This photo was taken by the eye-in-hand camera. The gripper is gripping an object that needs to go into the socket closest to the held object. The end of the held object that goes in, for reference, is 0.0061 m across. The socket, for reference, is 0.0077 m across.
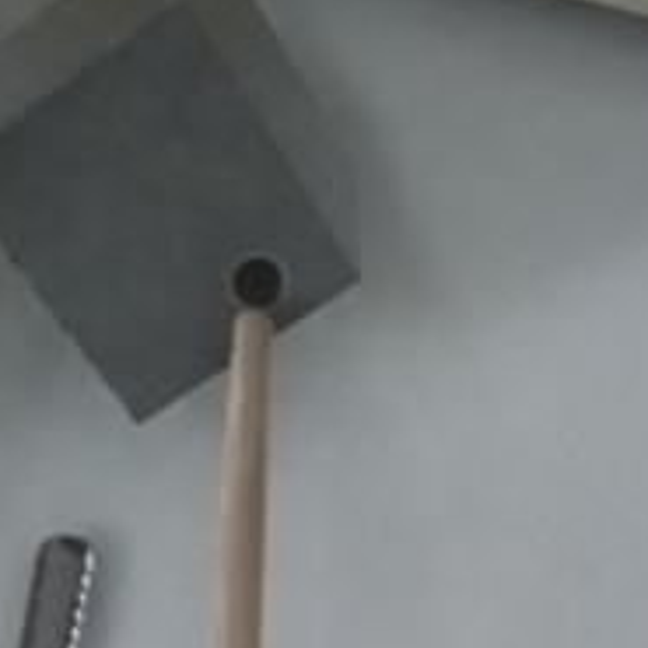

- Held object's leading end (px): (254, 321)
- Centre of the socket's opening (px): (258, 283)
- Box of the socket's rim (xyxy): [231, 257, 284, 309]
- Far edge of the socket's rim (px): (257, 309)
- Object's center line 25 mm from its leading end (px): (247, 442)
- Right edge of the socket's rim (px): (284, 284)
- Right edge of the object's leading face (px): (273, 323)
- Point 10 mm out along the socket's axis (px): (256, 314)
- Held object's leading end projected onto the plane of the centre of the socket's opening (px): (254, 310)
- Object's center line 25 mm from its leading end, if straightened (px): (251, 406)
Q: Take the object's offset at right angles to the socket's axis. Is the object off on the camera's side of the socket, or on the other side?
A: the other side
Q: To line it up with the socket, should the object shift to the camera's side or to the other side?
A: the camera's side
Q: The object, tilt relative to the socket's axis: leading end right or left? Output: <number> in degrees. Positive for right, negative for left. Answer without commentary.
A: 1
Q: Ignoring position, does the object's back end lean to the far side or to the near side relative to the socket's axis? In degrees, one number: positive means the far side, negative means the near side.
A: 13
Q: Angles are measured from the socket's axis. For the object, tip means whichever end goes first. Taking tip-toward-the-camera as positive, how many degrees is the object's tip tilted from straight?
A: 13 degrees
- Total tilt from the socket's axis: 13°
